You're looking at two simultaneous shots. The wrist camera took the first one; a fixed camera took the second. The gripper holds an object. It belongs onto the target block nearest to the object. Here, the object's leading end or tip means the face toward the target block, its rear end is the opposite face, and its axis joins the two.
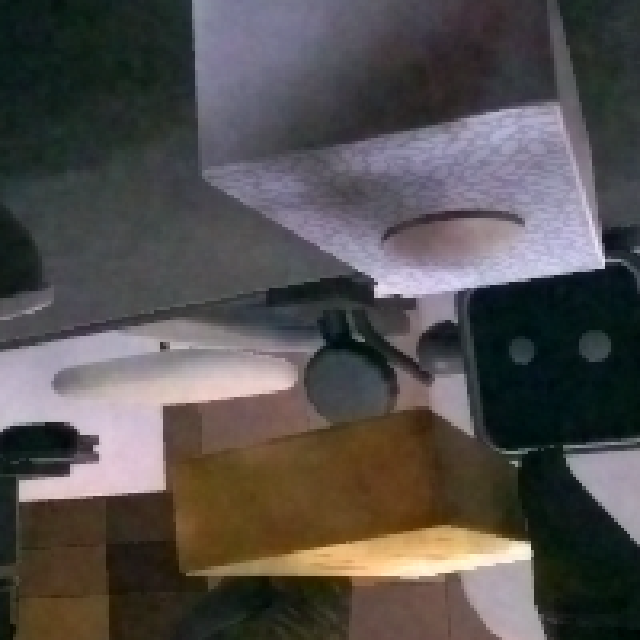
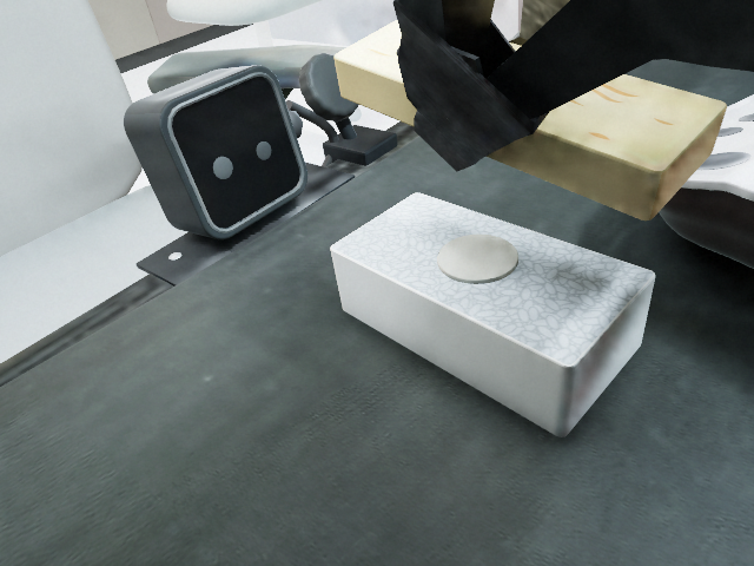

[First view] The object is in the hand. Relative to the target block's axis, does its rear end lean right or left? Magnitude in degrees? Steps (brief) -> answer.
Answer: Leading end at (413, 475)
10 mm back along its center line: (425, 555)
If it were straight, that would be at (420, 555)
The difference has a component of 5.9 px right
At about 8.03 px/mm, that's 5.9 / 8.03 = 0.7 mm
Its rear end leans asin(0.7 / 10) = 4° that way, so its leading end points left
Final answer: right, 4°

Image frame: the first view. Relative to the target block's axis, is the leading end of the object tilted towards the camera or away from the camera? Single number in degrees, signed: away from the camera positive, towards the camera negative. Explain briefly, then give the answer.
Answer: If it were straight, the object would be seen about 90° from end-on
It's seen about 81° from end-on
Its rear end leans 90 - 81 = 9° towards the camera, so its leading end points away from the camera
Final answer: 9

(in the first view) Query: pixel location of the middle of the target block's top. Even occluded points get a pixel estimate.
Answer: (454, 241)

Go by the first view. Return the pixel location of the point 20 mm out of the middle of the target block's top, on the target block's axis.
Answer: (469, 391)

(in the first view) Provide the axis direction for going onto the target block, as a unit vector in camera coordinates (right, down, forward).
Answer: [-0.08, -0.98, 0.17]

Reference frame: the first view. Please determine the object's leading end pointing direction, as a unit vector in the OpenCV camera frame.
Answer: [-0.15, -0.94, 0.31]

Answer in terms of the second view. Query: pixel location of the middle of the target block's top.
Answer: (477, 255)

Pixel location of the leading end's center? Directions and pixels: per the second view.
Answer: (504, 123)

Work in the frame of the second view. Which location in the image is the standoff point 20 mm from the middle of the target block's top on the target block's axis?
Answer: (475, 179)

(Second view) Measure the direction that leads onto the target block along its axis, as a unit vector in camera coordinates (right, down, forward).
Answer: [0.12, 0.79, 0.60]

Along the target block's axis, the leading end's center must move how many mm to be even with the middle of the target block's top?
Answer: 30.0 mm

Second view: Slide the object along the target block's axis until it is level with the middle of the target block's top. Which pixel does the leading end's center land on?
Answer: (502, 242)

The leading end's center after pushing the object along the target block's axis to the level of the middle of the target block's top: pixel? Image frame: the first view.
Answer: (393, 247)

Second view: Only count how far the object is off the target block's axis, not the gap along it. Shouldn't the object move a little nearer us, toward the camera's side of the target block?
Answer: Yes

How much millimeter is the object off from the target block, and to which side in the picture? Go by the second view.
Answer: 6.0 mm to the right

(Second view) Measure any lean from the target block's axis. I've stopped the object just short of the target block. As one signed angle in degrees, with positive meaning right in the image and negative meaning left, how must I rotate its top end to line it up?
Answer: -2°
